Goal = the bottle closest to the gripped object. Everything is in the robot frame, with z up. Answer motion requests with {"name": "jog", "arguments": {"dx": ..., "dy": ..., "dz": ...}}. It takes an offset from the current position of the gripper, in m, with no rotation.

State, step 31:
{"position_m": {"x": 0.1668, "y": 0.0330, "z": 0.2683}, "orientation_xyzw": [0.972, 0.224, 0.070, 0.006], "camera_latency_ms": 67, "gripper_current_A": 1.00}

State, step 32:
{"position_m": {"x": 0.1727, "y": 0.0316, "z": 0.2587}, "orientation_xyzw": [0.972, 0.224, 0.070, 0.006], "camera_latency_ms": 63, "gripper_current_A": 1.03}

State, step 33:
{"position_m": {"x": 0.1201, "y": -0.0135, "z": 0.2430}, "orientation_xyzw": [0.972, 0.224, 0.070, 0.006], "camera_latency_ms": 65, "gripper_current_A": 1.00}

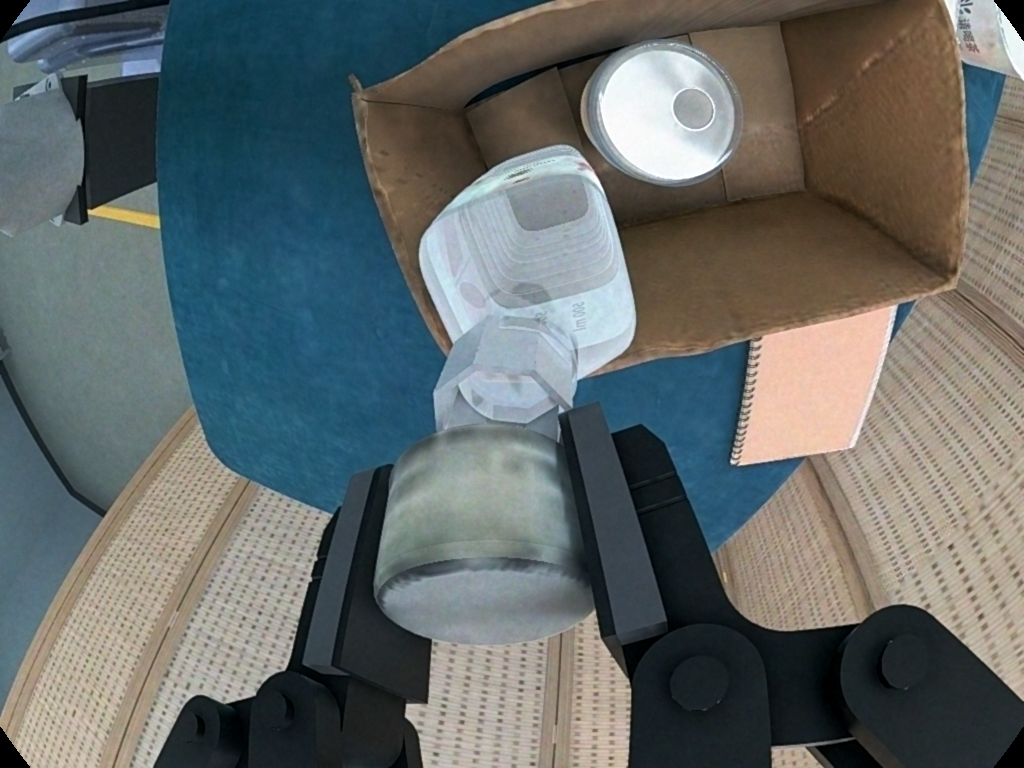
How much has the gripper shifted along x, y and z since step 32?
{"x": -0.0526, "y": -0.0451, "z": -0.0157}
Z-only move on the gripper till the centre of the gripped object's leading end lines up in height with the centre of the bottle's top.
{"name": "jog", "arguments": {"dx": 0.0000, "dy": 0.0000, "dz": -0.0135}}
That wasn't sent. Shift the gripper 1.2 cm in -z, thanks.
{"name": "jog", "arguments": {"dx": 0.0000, "dy": 0.0000, "dz": -0.0120}}
